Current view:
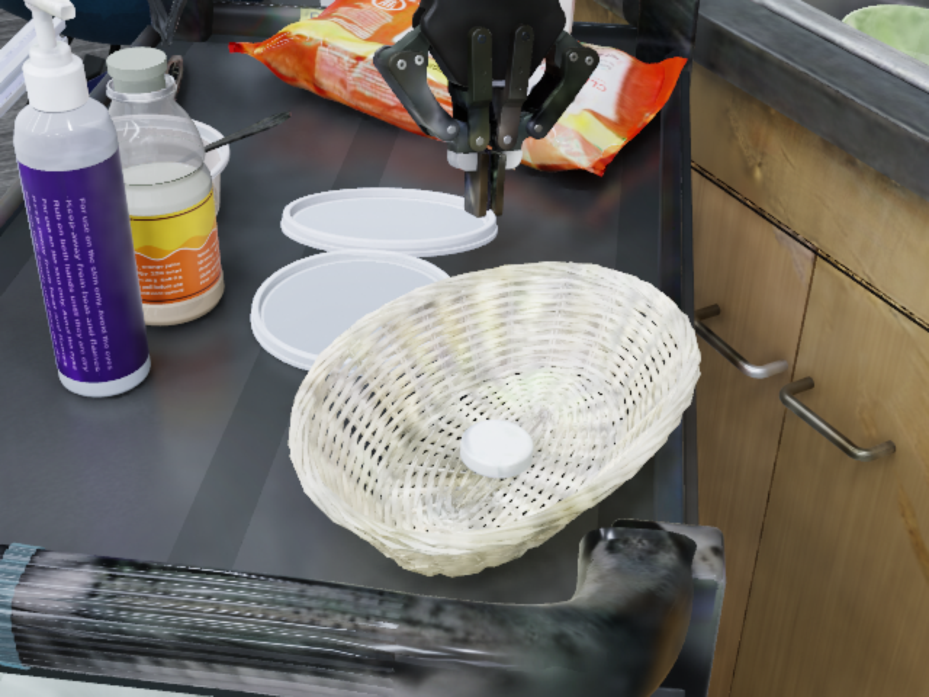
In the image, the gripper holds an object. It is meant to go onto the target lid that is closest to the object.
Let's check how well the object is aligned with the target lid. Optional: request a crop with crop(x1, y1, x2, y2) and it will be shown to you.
crop(0, 0, 540, 540)
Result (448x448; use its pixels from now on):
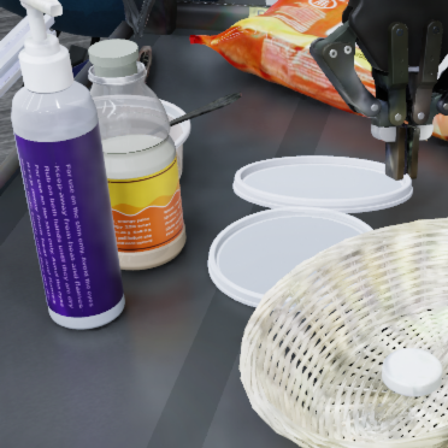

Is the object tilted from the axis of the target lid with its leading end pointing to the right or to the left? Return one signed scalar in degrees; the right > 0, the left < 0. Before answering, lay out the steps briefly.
Leading end at [323, 188]
10 mm back along its center line: [323, 173]
If it were straight, that would be at [323, 175]
The difference has a component of 0.7 px to the right
At about 1.5 px/mm, that's 0.7 / 1.5 = 0.5 mm
Its rear end leans asin(0.5 / 10) = 3° that way, so its leading end points to the left
=> -3

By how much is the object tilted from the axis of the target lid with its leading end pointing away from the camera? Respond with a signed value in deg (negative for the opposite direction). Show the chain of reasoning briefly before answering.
Leading end at [323, 188]
10 mm back along its center line: [323, 173]
If it were straight, that would be at [323, 175]
The difference has a component of 1.8 px further from the camera
At about 0.73 px/mm, that's 1.8 / 0.73 = 2.5 mm
Its rear end leans asin(2.5 / 10) = 14° that way, so its leading end points nearer to the camera
=> -14

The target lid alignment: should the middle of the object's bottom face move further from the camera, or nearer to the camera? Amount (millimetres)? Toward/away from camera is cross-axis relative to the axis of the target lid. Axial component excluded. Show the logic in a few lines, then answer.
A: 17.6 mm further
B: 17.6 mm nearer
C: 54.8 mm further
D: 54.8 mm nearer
Leading end at [323, 188], target lid at [296, 250]
Gap along the axis ≈ 37.4 mm
Pushed straight on, it lands at [324, 235]
Its miss has a component of 13.7 px further from the camera
Scale that way ≈ 0.78 px/mm
Offset = 13.7 / 0.78 = 17.6 mm
=> B
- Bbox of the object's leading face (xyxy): [233, 166, 412, 213]
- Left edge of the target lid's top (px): [208, 252]
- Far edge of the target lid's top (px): [296, 205]
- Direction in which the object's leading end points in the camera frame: [-0.04, 0.94, 0.34]
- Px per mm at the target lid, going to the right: 1.5
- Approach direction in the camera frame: [-0.01, 0.82, 0.57]
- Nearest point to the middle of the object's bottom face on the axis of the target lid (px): [294, 202]
